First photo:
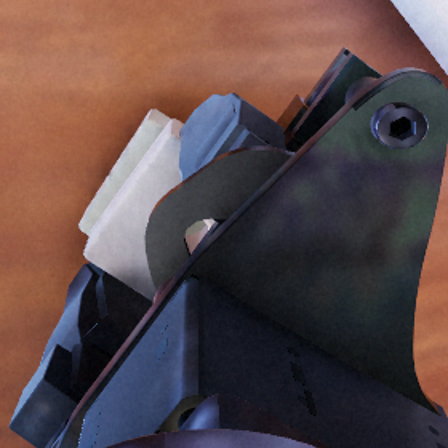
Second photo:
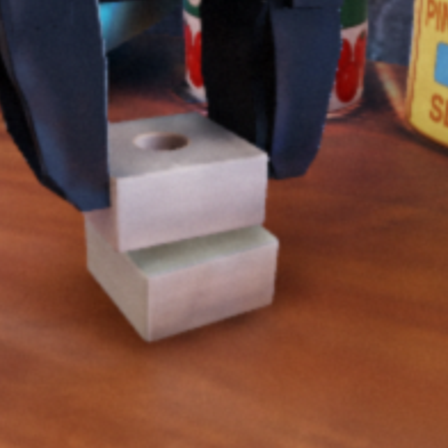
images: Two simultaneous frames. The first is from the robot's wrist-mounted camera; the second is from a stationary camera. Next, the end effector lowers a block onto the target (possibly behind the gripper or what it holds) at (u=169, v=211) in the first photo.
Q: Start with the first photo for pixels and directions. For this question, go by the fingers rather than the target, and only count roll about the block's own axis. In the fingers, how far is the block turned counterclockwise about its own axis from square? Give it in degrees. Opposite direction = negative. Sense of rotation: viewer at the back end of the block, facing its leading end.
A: -1

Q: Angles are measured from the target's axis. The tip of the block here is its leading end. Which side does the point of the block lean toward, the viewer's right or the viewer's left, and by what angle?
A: The viewer's left, 2°

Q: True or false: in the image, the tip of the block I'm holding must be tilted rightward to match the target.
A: True

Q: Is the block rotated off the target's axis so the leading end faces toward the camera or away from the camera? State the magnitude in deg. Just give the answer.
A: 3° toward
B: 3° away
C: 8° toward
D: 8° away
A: A

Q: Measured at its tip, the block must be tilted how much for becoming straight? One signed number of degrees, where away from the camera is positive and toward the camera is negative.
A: +3°

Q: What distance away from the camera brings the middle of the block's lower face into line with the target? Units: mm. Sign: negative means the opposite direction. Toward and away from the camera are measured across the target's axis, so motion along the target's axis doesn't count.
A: +0.7

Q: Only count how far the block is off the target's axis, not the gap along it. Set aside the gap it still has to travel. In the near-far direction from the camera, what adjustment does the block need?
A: Move it farther from the camera.

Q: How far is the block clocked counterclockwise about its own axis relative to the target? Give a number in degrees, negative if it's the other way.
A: -2

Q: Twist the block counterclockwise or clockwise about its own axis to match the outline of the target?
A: counterclockwise

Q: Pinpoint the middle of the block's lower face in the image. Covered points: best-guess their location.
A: (187, 213)

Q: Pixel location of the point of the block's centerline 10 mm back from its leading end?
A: (187, 230)

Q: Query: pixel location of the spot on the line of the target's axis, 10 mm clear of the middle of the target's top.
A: (167, 224)

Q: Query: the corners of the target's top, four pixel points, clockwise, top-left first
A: (147, 116), (266, 193), (191, 301), (75, 228)

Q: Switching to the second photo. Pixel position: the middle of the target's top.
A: (178, 222)

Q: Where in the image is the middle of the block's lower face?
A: (161, 208)

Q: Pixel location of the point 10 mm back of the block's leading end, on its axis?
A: (161, 162)

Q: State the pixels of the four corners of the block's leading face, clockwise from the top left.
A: (64, 194), (196, 172), (265, 224), (116, 255)

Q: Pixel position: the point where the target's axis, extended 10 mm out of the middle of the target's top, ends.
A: (178, 177)

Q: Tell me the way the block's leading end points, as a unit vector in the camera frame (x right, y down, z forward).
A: [0.07, 0.88, 0.47]

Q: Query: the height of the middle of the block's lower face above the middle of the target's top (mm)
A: 2.2

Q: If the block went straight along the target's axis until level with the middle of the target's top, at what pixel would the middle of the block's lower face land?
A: (161, 218)

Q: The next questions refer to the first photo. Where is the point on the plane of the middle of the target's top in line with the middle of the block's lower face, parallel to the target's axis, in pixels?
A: (187, 211)

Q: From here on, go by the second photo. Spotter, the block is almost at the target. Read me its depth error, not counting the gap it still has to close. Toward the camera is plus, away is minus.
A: -1.7 mm
